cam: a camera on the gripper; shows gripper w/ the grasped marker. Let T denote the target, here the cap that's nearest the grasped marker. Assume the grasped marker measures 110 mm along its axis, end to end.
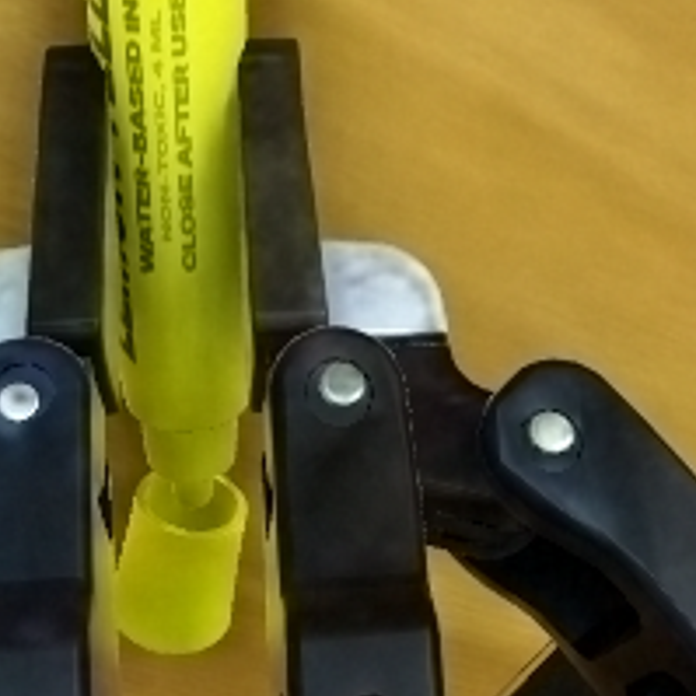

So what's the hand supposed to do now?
Swing the grasped marker's rear end 11° right, pivoting on its leading end. Then guide it straight in.
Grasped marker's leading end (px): (194, 506)
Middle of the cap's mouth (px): (191, 500)
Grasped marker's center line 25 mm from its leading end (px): (185, 358)
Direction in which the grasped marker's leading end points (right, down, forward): [0.03, 0.94, 0.35]
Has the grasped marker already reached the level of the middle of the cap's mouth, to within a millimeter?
Yes
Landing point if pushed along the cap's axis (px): (194, 508)
